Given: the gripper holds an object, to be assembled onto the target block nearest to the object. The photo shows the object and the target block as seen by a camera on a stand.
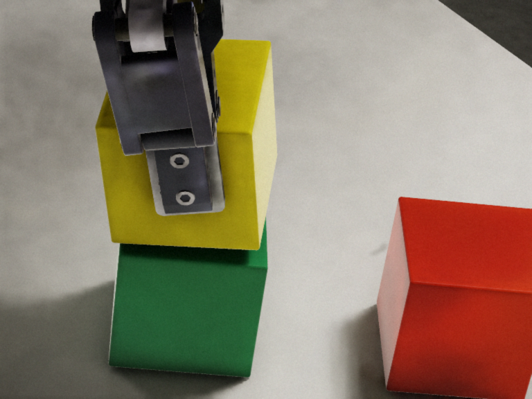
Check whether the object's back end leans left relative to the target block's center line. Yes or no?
Yes
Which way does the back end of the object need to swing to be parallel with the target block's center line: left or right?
Right
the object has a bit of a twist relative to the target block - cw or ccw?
cw
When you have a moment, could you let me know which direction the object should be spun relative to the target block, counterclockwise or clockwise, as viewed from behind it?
Counterclockwise
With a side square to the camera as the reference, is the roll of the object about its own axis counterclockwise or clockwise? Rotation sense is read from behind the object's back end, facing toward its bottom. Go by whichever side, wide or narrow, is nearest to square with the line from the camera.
Clockwise
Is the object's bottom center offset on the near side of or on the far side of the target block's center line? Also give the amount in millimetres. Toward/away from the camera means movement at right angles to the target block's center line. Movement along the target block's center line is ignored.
0 mm
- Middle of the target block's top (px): (194, 216)
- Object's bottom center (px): (196, 198)
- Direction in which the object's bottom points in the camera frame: [0.05, 0.75, 0.65]
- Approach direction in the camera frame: [-0.13, 0.80, 0.58]
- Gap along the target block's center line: 8 mm
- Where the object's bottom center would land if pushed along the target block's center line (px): (194, 216)
